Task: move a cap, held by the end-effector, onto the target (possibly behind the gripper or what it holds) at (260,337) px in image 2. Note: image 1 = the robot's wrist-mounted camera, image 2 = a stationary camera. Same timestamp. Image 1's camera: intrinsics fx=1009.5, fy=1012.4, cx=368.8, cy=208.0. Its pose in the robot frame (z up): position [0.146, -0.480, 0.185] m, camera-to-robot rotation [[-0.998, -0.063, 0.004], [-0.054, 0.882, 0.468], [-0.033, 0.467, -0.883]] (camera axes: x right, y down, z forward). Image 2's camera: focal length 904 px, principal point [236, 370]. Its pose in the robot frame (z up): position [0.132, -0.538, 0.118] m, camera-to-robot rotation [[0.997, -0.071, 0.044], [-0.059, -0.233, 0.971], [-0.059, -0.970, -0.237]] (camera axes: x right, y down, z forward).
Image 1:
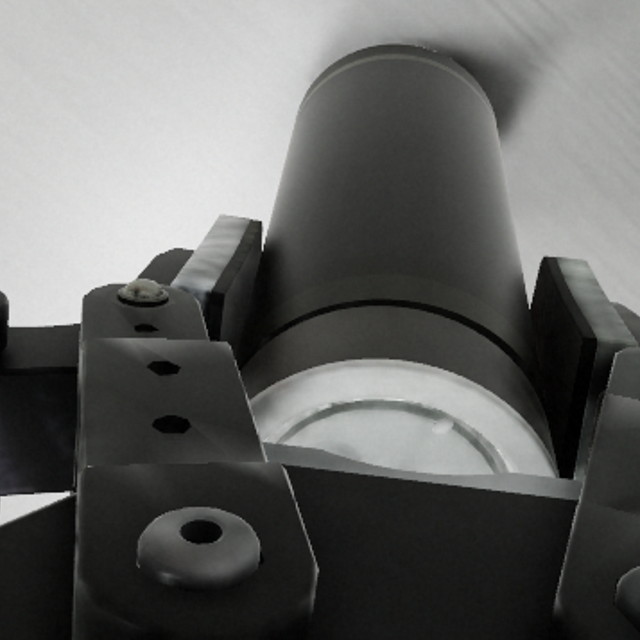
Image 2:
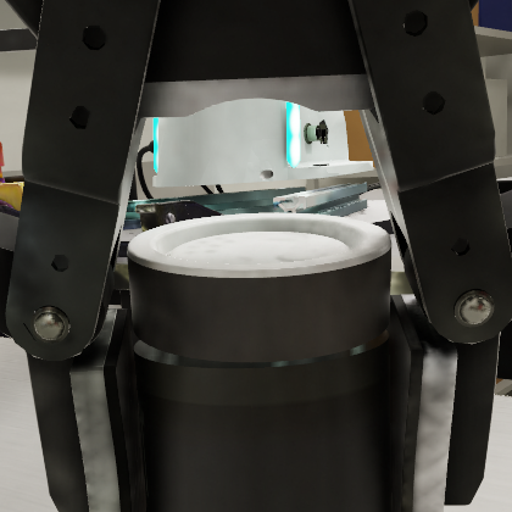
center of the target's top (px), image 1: [384, 436]
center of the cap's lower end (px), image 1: [382, 457]
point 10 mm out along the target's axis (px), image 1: [383, 495]
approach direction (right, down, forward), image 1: [0.03, -0.47, 0.88]
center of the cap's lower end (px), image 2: [260, 318]
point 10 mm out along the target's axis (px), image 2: [257, 275]
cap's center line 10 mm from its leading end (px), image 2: [258, 256]
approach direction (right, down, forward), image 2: [0.06, 0.97, 0.24]
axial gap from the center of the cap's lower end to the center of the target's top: 0.30 cm
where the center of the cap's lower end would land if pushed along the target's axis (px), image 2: [261, 337]
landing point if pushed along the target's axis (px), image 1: [382, 440]
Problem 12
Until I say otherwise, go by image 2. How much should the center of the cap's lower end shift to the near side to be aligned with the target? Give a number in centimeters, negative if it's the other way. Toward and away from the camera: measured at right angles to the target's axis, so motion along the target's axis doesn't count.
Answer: 0.05
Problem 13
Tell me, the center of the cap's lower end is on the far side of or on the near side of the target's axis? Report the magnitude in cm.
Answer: far side, 0.05 cm
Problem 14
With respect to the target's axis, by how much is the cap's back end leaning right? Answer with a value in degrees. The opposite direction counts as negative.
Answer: 1
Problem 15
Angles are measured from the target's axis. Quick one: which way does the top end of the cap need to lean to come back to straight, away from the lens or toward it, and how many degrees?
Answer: Away from the lens, 7°
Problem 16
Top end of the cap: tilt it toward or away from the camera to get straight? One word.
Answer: away
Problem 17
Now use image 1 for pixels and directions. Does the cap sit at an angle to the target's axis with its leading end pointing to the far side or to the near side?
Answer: far side
